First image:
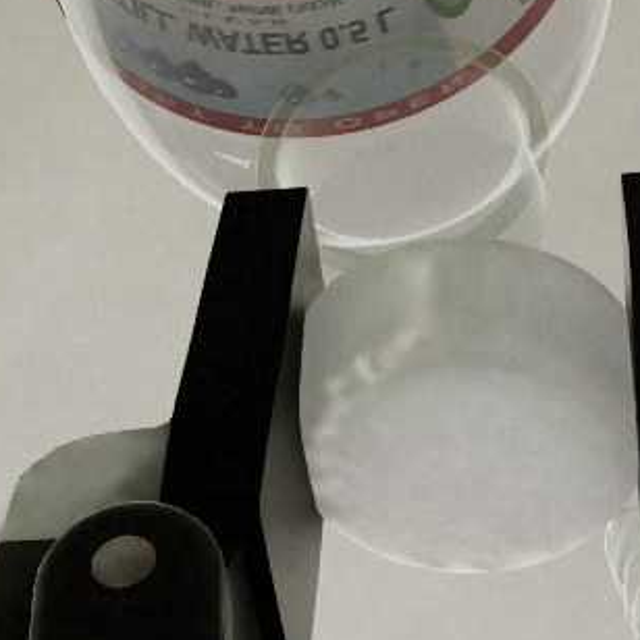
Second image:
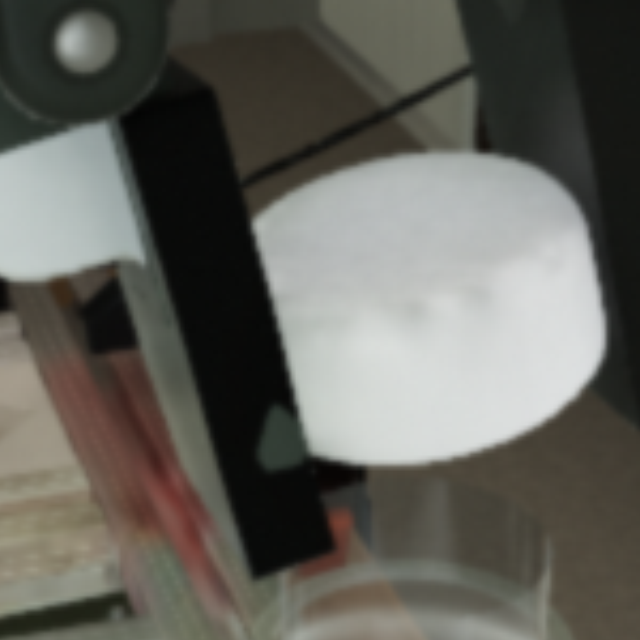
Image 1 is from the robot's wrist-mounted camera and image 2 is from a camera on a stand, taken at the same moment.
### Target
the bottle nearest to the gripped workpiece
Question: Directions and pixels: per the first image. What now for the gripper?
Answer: Swing the gripped workpiece's rear end 13° right, pivoting on its leading end. Then slide it straight on.
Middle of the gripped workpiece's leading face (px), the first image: (467, 361)
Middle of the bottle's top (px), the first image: (425, 228)
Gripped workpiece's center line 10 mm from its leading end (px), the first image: (466, 454)
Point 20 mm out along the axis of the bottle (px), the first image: (472, 381)
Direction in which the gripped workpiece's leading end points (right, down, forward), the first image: [0.05, -0.62, 0.78]
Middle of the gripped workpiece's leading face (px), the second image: (425, 359)
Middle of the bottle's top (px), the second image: (416, 544)
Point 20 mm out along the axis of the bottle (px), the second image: (422, 323)
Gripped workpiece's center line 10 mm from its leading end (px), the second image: (402, 248)
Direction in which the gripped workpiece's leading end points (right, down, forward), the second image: [0.24, 0.80, 0.55]
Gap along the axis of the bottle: 17 mm
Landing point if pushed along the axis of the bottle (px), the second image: (419, 547)
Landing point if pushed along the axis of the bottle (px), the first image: (426, 231)
